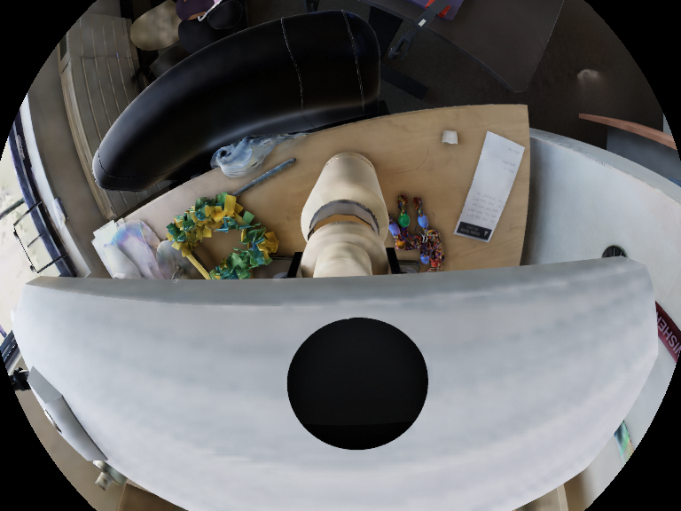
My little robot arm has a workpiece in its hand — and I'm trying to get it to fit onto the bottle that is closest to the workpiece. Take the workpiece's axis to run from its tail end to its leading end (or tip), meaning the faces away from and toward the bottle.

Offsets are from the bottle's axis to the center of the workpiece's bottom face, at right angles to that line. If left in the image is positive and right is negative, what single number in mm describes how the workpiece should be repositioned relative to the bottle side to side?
+2.9 mm
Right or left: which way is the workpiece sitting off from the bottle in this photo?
right
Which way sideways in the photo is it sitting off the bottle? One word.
right
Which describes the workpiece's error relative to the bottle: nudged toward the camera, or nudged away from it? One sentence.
It's nudged away from the camera.
